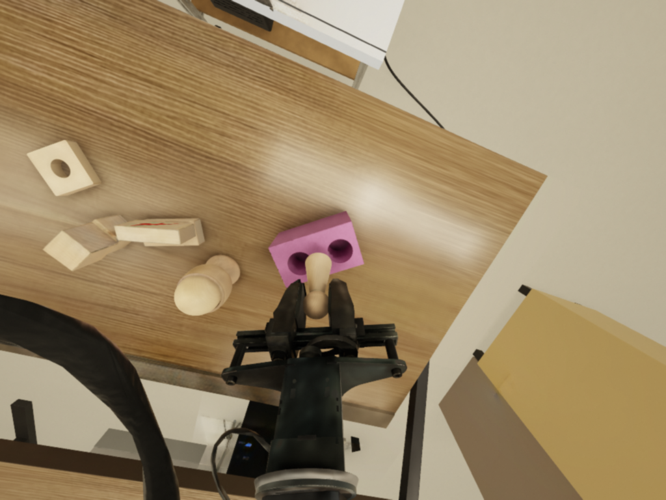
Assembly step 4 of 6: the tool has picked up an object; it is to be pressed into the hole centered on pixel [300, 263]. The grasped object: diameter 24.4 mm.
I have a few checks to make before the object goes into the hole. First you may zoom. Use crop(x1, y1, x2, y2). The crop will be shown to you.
crop(260, 210, 380, 330)
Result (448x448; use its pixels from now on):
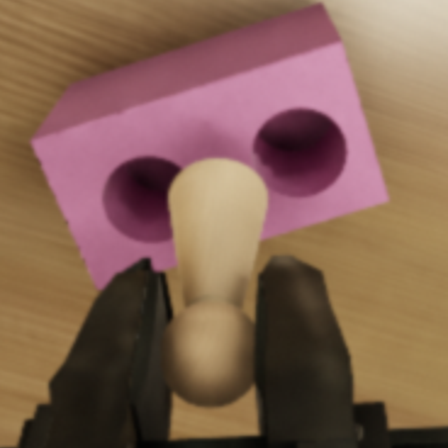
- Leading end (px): x=218, y=198
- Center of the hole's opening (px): x=150, y=200
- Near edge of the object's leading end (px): x=226, y=158
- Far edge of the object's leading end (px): x=210, y=236
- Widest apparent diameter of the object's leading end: 99 px
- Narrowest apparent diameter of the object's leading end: 79 px
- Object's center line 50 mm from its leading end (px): x=211, y=353
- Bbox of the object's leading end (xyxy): [168, 157, 268, 236]
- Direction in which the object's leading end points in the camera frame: [-0.03, -0.56, 0.83]
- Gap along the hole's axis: 0.0169 m
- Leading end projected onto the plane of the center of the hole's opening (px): x=220, y=173
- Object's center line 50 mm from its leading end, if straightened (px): x=211, y=303

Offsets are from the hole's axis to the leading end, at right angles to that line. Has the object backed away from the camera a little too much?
No

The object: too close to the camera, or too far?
Too close

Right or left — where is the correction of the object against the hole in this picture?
Left

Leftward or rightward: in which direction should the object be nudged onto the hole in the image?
Leftward

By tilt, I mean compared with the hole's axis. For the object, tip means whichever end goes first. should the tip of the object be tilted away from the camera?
yes

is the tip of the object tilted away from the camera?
no
